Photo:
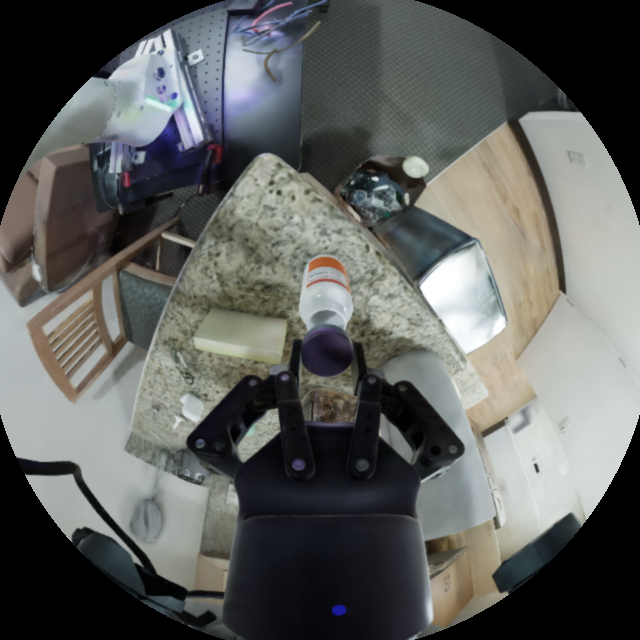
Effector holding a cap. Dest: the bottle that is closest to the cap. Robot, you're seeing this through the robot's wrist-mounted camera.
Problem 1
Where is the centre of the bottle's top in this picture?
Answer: (326, 325)

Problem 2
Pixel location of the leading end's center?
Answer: (326, 347)

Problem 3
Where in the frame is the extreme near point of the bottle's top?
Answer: (325, 308)

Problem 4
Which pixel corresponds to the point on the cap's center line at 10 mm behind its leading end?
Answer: (327, 353)

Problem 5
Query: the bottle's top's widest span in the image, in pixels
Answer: 40 px

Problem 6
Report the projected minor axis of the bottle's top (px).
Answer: 31 px

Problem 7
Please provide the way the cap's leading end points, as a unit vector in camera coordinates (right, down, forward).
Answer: [-0.01, -0.37, 0.93]

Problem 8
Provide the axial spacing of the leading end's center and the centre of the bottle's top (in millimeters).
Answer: 22.0 mm

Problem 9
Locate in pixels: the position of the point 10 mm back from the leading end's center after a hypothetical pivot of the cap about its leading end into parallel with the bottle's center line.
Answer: (326, 356)

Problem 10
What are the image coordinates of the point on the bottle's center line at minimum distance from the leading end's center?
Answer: (326, 342)

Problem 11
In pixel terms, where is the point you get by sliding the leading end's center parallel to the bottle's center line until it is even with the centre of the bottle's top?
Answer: (326, 329)

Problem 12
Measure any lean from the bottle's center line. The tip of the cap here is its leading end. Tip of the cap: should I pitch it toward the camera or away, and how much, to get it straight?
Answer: Toward, 15.5°

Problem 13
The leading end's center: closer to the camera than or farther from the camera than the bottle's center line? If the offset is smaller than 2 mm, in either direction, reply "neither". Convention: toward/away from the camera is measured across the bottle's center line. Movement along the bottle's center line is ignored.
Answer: Farther
